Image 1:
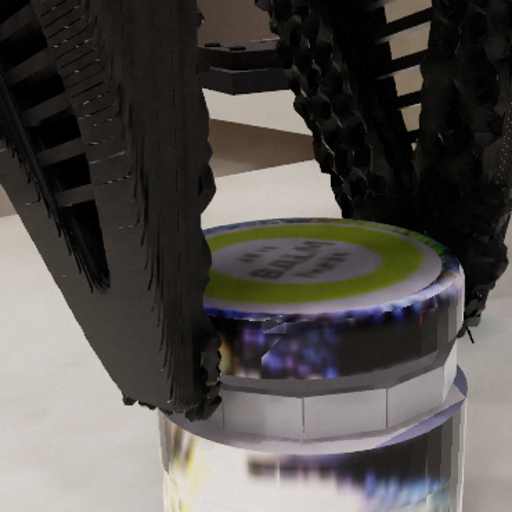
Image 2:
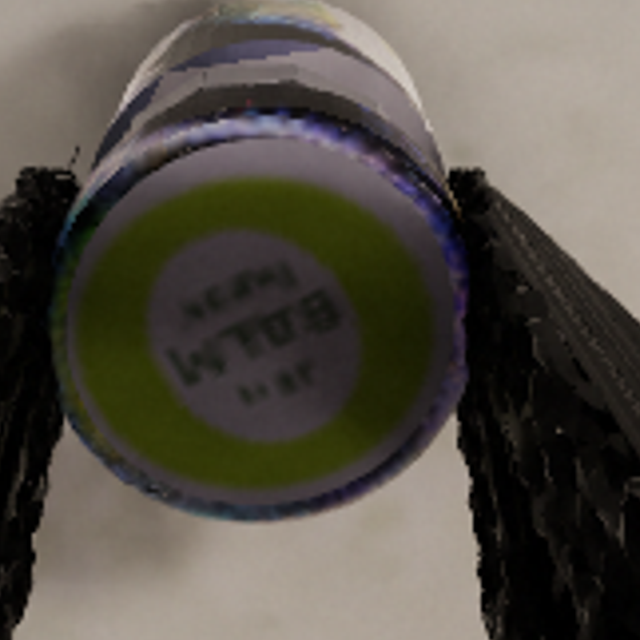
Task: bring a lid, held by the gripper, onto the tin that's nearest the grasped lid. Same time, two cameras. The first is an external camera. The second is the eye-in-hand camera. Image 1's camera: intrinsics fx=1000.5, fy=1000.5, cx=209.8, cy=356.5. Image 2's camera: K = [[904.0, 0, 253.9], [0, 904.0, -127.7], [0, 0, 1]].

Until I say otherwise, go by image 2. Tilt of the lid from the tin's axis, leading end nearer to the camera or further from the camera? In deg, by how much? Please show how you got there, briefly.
Leading end at [259, 285]
10 mm back along its center line: [256, 351]
If it were straight, that would be at [256, 353]
The difference has a component of 2.1 px nearer to the camera
At about 10.46 px/mm, that's 2.1 / 10.46 = 0.2 mm
Its back end leans asin(0.2 / 10) = 1° that way, so its leading end points further from the camera
So: 1° further
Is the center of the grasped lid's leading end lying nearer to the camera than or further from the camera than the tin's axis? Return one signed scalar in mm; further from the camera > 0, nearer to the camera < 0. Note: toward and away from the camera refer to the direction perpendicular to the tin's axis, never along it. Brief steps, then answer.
Image 2: leading end at [259, 285], tin at [262, 247]
Image 1: leading end at [296, 313], tin at [308, 338]
Let g be the gap along the axis, d the offset away from image 2's camera, and s the offset to the right in image 2
s ≈ -0.1 mm
In image 2 it looks 3.4 mm out along the axis: 0.51 g + 0.86 d = 3.4
In image 1 it looks 3.1 mm out along the axis: 0.94 g + 0.29 d - 0.21 s = 3.1
Solving: g = 2.5 mm, d = 2.5 mm
So: 2.5
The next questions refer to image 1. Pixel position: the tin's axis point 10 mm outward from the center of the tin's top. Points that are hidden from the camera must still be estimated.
[306, 259]
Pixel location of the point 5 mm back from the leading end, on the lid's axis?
[295, 274]
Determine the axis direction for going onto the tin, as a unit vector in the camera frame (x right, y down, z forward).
[0.06, 0.93, 0.37]
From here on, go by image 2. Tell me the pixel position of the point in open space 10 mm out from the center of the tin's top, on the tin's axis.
[259, 309]
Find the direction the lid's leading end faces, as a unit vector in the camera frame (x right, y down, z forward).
[0.03, -0.12, 0.99]
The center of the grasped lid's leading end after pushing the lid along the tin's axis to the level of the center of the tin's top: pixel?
[260, 270]
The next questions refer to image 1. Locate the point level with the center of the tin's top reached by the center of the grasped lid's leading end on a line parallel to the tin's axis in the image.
[297, 332]
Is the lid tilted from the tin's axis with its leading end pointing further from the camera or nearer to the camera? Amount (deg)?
1° further
